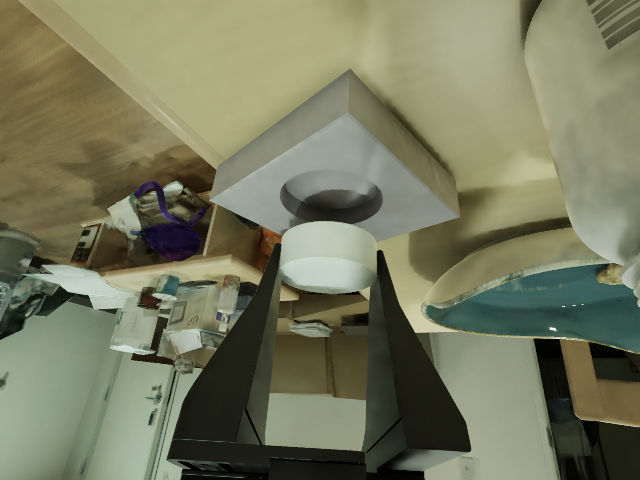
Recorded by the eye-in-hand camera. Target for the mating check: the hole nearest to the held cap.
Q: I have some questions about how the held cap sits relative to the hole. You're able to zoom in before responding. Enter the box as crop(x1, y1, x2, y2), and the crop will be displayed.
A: crop(230, 140, 440, 350)
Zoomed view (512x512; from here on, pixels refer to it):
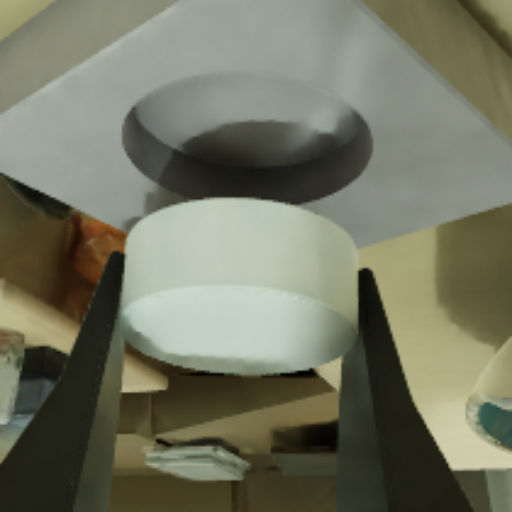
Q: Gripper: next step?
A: Move the held cap 13.3 mm closer to the camera. Then guide it straight in.
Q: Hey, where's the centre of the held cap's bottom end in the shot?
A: [240, 254]
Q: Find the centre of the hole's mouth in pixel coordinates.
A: [246, 149]
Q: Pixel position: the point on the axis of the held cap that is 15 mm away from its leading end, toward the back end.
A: [237, 327]
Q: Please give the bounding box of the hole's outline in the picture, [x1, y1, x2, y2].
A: [122, 71, 372, 208]
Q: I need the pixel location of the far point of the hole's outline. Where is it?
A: [242, 208]
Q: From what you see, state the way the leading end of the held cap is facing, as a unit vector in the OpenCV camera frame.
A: [0.06, -0.89, 0.45]
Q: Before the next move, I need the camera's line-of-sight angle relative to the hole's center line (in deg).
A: 58°
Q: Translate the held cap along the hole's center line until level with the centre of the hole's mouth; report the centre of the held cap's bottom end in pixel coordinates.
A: [245, 184]
